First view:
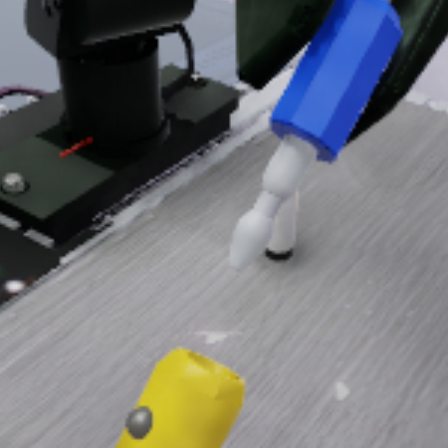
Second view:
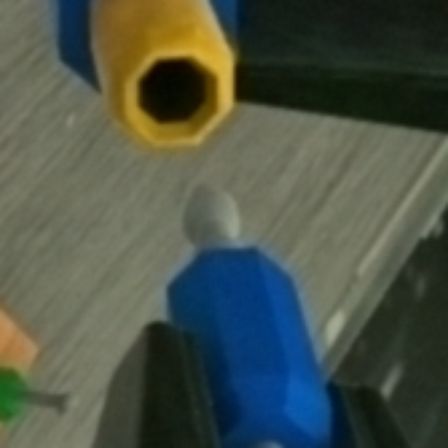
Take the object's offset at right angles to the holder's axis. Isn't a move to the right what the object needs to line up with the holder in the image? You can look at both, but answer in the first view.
Yes

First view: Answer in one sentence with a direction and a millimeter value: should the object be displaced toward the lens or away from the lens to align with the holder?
It should be displaced 1.5 mm toward the lens.

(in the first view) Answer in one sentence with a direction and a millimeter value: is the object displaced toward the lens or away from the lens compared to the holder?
It is displaced 1.5 mm away from the lens.
